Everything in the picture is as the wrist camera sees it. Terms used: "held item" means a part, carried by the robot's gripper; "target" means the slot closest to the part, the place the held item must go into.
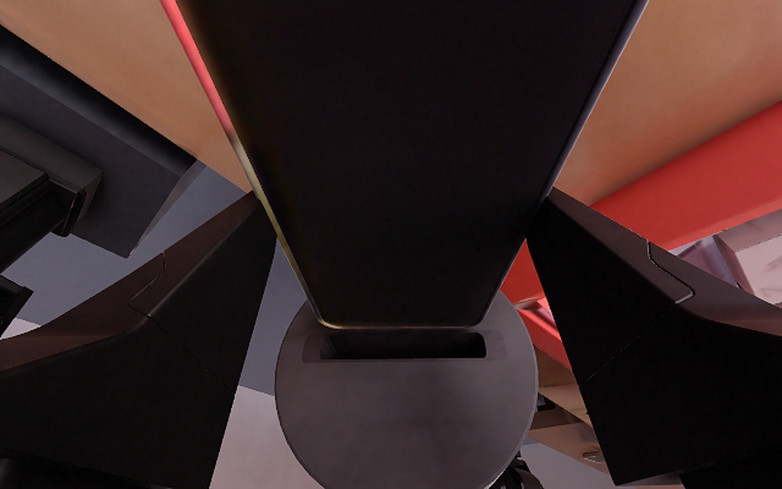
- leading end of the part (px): (400, 320)
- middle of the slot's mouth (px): (400, 346)
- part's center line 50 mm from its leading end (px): (400, 265)
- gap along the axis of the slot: 4.5 mm
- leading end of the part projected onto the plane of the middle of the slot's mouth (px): (401, 325)
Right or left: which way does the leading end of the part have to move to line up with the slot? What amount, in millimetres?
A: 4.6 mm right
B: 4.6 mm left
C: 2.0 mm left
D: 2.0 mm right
C
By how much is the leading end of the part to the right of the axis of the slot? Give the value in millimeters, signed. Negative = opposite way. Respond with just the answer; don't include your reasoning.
2.0
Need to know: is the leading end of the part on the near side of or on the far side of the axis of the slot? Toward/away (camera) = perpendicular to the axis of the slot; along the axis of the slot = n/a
far side
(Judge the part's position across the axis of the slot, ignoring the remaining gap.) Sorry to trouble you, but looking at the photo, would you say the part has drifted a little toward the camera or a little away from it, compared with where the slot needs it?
away
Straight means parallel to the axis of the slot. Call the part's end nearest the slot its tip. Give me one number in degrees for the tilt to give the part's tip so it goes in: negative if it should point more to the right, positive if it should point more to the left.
-4°
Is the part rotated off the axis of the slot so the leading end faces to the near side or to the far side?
far side
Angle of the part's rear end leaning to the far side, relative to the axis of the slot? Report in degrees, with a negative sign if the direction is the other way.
-7
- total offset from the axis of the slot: 11.6 mm
